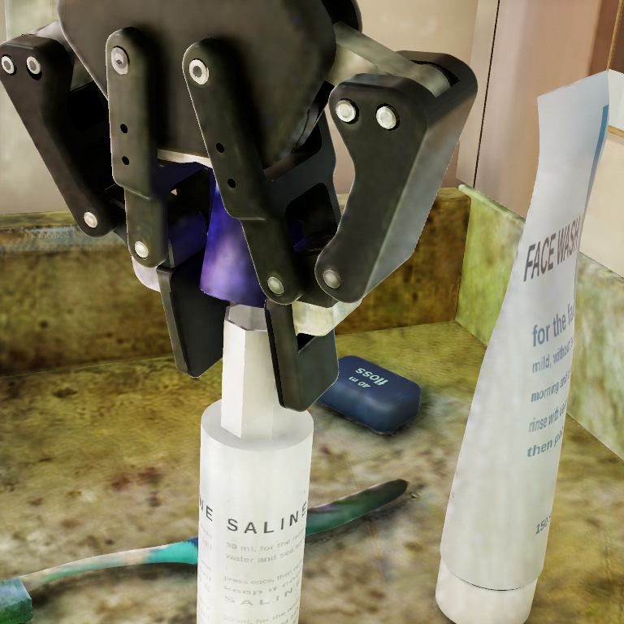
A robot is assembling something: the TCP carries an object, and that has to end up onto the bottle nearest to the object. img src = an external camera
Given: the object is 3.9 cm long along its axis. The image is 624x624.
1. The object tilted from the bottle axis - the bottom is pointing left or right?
Left
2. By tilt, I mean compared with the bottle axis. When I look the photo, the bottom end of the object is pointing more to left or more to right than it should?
left
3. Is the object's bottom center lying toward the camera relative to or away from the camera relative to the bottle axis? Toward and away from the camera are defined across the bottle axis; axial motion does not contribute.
Toward
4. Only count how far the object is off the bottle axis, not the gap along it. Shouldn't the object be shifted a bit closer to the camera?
No
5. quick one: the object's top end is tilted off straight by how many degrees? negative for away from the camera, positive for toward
-14°
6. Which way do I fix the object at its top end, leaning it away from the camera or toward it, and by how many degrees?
Toward the camera, 14°
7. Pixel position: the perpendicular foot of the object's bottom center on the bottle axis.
(263, 294)
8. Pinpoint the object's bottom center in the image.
(259, 297)
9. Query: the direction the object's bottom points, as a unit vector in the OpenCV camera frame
[-0.17, 0.97, 0.18]
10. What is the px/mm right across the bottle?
3.4
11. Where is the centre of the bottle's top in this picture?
(262, 315)
